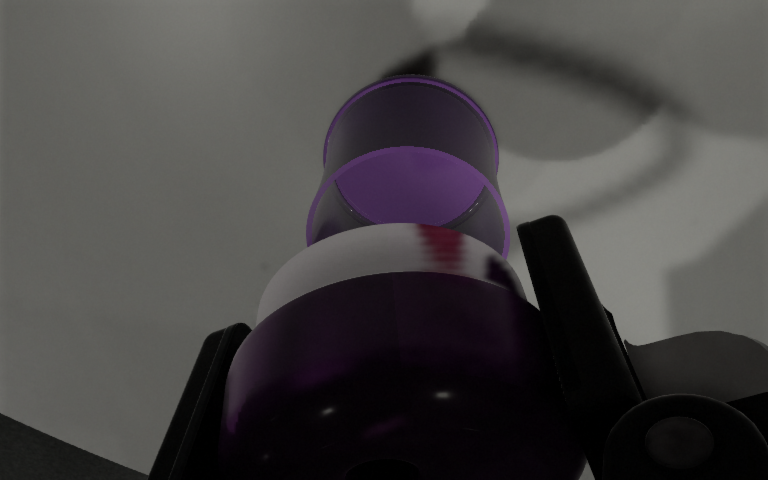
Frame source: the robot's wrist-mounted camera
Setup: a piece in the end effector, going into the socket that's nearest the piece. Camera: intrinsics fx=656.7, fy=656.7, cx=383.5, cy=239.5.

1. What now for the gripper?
Tilt the piece's tail end 7 degrees to the left and 11 degrees nearer to the camera, pivoting on its leading end. Move the piece 1.9 mm to the right and 11.1 mm further from the camera. Then guide it straight in.
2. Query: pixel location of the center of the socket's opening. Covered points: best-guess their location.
(407, 240)
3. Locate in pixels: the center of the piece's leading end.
(392, 324)
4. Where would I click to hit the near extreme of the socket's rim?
(412, 151)
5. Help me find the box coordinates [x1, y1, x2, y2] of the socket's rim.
[311, 151, 504, 317]
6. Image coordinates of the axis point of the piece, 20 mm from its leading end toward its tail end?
(403, 444)
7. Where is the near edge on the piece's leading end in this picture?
(399, 222)
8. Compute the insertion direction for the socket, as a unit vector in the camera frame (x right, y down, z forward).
[0.05, -0.52, 0.85]
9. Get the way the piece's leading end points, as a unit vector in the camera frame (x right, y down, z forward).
[-0.06, -0.67, 0.74]
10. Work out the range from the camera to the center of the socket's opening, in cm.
14.0 cm
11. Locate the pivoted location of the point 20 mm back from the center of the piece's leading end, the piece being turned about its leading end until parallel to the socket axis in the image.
(386, 426)
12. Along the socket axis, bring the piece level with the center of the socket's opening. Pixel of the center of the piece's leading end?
(400, 194)
